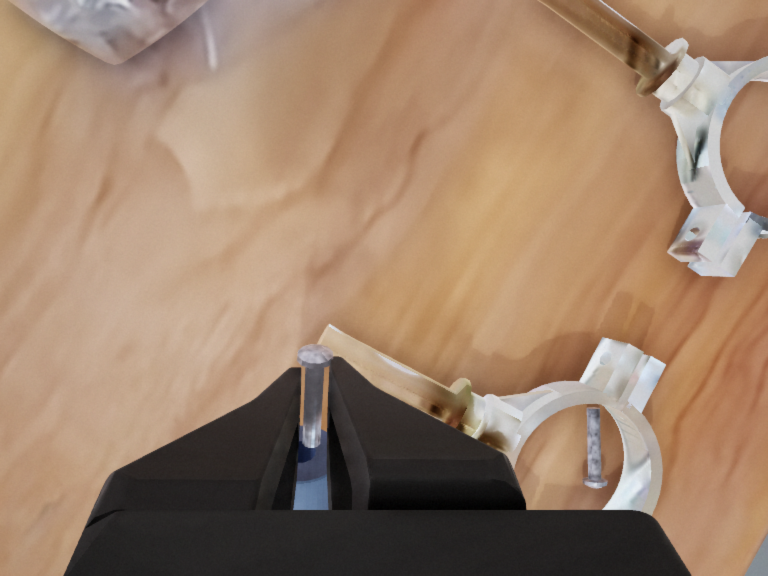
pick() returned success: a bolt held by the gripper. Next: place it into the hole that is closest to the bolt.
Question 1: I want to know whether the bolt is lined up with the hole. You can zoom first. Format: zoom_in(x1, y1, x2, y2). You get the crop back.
zoom_in(220, 310, 450, 540)
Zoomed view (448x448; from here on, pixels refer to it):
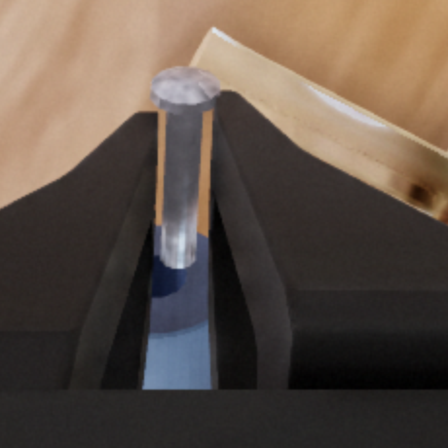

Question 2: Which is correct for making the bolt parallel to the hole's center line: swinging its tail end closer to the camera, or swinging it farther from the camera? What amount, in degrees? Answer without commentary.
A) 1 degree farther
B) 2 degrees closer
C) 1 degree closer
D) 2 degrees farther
D

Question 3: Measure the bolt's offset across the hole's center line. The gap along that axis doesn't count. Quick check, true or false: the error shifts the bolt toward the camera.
True

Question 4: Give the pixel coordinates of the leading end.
(177, 257)

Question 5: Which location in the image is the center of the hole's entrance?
(153, 276)

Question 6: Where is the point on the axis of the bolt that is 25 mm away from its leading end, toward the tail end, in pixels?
(185, 95)

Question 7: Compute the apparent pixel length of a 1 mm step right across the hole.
7.4

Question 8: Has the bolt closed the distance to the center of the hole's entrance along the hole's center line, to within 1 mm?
no

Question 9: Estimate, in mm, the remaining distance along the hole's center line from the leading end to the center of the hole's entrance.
7.0 mm

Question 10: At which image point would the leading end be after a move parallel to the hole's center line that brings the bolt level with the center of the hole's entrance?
(176, 299)
